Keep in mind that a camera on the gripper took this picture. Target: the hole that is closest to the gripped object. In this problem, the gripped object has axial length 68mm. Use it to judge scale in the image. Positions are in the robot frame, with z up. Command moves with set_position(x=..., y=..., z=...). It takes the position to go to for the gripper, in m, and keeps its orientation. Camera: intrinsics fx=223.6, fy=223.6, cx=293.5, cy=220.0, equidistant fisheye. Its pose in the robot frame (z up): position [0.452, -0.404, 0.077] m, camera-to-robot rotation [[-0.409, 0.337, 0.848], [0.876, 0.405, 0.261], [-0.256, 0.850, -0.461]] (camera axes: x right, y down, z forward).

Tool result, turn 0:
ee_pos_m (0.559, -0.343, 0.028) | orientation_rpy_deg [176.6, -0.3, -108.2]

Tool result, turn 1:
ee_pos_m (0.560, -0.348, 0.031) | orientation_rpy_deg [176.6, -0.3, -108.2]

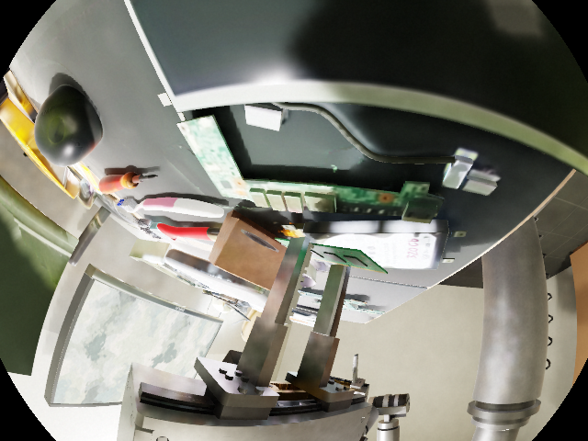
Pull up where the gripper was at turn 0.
(0.559, -0.343, 0.028)
